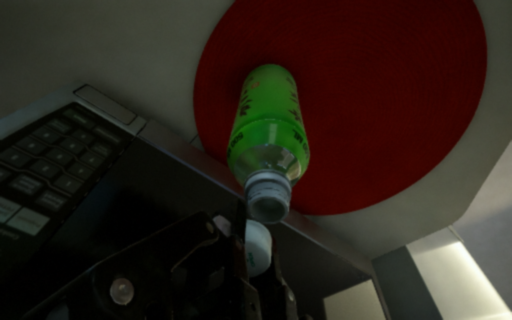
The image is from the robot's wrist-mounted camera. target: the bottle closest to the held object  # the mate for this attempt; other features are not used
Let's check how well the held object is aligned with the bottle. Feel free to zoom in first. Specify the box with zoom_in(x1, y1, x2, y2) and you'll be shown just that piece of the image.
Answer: zoom_in(180, 170, 310, 300)
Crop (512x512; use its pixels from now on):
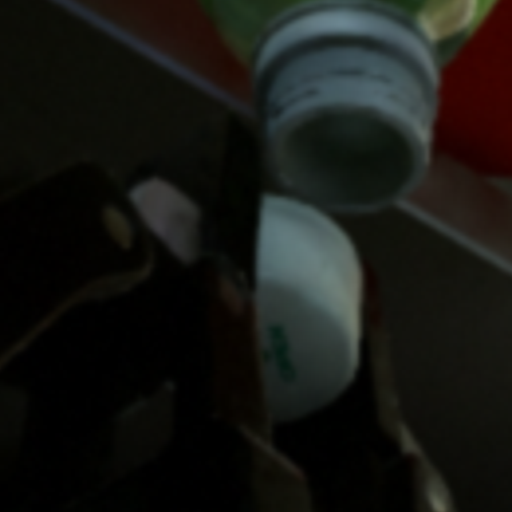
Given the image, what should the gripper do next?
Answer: Swing the held object's rear end 10 degrees away from the camera, pivoting on its leading end. Shift the held object 11.7 mm right and 13.7 mm towards the camera. Then slide it straight on.
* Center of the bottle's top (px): (345,162)
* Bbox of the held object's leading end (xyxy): [169, 190, 360, 336]
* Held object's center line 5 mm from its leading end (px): (260,290)
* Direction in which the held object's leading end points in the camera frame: [0.07, -0.44, 0.89]
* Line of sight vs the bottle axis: 48 degrees
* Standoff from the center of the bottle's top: 9.8 mm
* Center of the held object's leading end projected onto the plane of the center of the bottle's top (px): (268,215)
